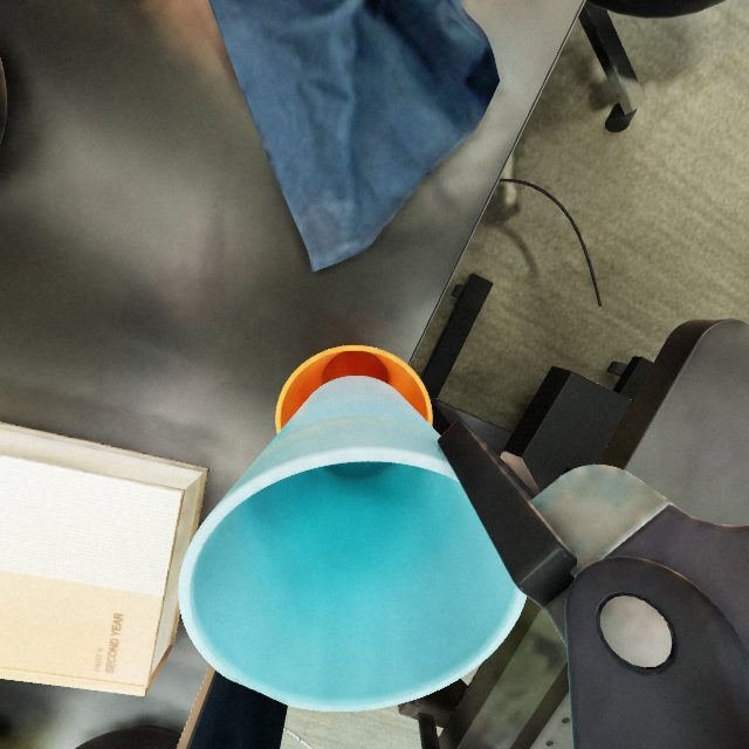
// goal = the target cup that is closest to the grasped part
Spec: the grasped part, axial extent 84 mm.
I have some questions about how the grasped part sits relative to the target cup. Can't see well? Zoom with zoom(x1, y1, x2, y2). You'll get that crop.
zoom(160, 280, 550, 670)
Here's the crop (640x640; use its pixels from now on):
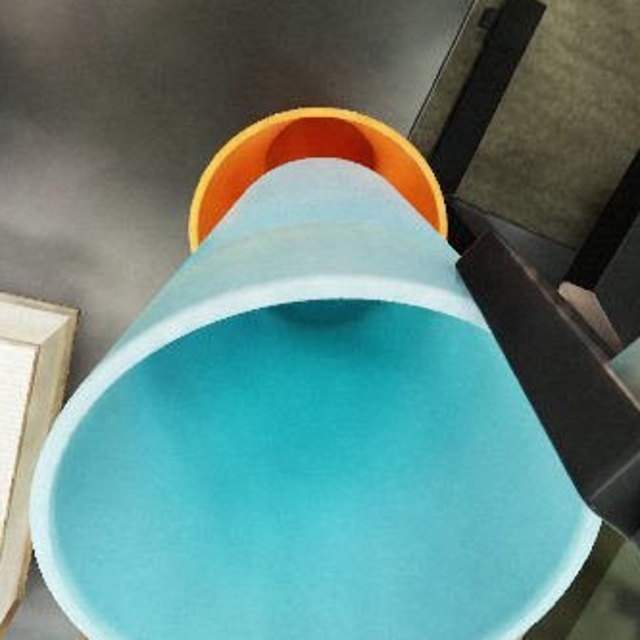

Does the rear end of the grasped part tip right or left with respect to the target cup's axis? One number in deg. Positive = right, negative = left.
1

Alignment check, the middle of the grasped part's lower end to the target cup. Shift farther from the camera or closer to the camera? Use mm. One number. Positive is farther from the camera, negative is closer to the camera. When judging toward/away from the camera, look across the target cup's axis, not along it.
-0.9

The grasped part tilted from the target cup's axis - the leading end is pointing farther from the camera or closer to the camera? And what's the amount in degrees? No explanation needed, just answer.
4 degrees closer

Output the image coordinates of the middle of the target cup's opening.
[320, 236]

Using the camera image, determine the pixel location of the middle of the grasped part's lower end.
[321, 244]

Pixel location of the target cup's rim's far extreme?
[319, 343]

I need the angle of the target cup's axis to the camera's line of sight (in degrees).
22

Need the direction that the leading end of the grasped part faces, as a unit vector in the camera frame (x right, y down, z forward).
[-0.08, -0.30, 0.95]

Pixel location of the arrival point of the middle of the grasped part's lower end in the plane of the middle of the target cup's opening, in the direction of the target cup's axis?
[321, 238]

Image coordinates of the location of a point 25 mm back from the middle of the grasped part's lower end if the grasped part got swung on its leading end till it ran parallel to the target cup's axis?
[321, 284]
